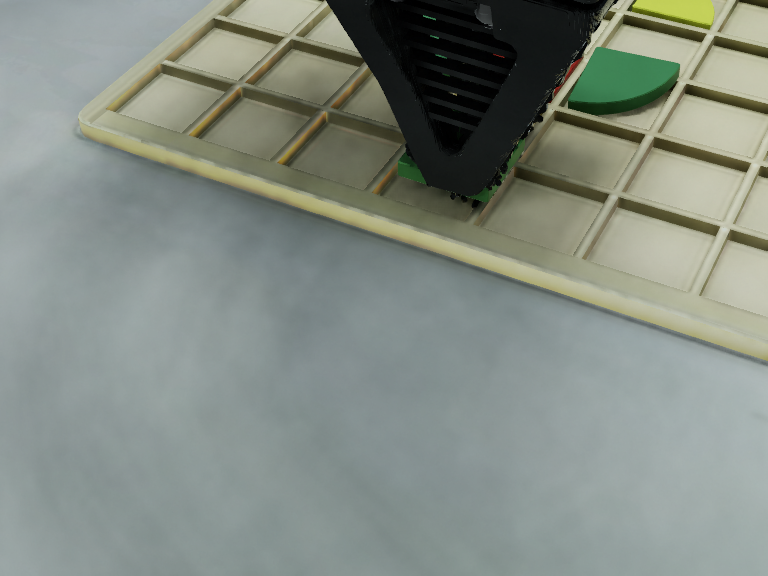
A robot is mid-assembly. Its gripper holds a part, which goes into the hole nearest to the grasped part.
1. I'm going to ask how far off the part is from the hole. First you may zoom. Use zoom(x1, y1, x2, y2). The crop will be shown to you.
zoom(280, 0, 620, 340)
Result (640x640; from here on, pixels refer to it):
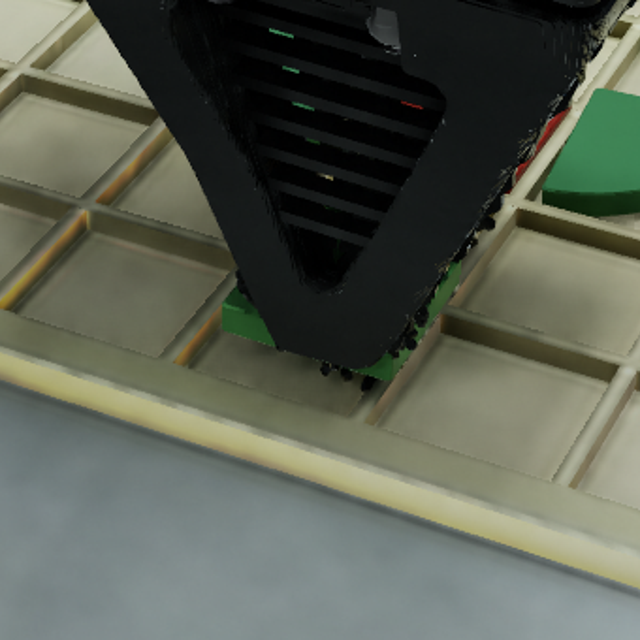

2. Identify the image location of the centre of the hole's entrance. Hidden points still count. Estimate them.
(300, 335)

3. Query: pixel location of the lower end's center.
(341, 305)

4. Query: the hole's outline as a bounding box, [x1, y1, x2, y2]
[169, 259, 428, 418]

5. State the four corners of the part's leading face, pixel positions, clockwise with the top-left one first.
(296, 234), (461, 281), (390, 383), (219, 331)

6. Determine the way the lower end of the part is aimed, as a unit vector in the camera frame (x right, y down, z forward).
[0.00, 0.73, 0.68]

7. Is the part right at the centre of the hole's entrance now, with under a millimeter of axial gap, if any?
No

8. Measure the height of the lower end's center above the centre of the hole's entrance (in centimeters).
0.49

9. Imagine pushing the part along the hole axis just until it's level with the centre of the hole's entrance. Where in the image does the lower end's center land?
(341, 333)

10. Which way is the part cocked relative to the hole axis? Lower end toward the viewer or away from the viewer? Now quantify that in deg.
0°

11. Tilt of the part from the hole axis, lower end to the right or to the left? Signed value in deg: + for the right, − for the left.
-2

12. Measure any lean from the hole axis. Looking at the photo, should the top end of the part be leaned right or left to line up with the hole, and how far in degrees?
Left, 2°

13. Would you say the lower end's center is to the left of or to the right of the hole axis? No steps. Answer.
Right

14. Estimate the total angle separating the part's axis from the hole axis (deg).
2
